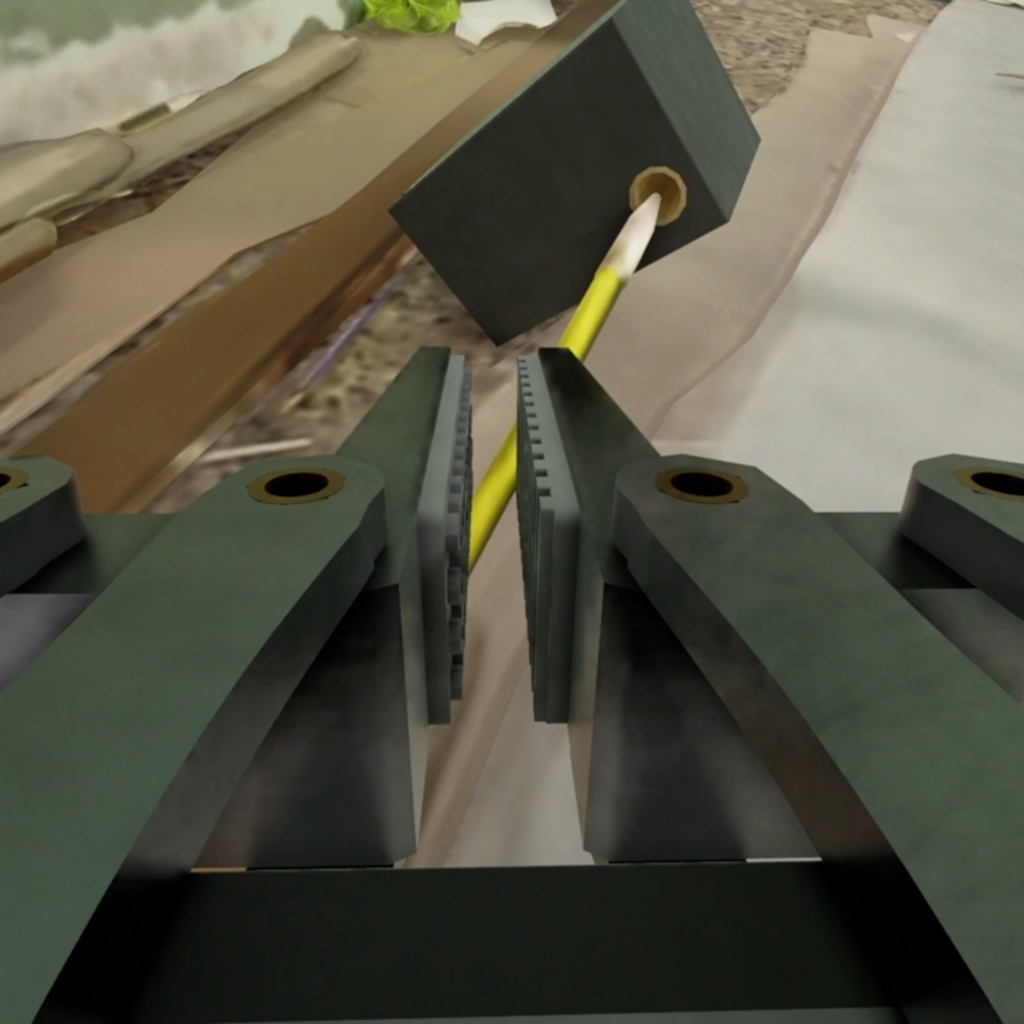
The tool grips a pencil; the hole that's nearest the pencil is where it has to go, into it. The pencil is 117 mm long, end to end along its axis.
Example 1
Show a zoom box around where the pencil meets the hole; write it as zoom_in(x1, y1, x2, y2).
zoom_in(550, 160, 740, 350)
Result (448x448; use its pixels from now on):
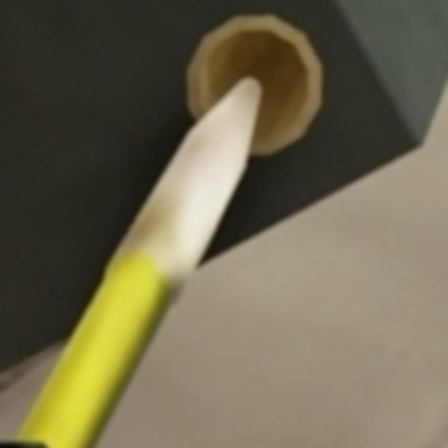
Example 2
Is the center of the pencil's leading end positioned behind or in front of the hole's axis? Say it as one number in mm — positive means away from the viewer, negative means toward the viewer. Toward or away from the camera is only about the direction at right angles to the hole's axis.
-0.2
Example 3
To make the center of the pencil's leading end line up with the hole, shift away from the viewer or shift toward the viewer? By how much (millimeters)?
0.2 mm away
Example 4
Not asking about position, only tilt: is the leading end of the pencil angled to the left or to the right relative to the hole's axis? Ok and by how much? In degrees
0°
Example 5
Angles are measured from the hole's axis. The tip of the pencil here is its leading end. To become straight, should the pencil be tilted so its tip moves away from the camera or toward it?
It should be tilted so its tip moves away from the camera.
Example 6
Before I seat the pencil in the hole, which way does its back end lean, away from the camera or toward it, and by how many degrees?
Away from the camera, by 15 degrees.
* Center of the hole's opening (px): (253,87)
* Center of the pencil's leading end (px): (250,88)
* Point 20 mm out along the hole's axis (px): (190,201)
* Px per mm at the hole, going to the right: 12.0
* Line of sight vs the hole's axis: 27°
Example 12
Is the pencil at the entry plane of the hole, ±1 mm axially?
Yes
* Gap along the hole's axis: 0.8 mm
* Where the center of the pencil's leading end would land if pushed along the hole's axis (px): (252,84)
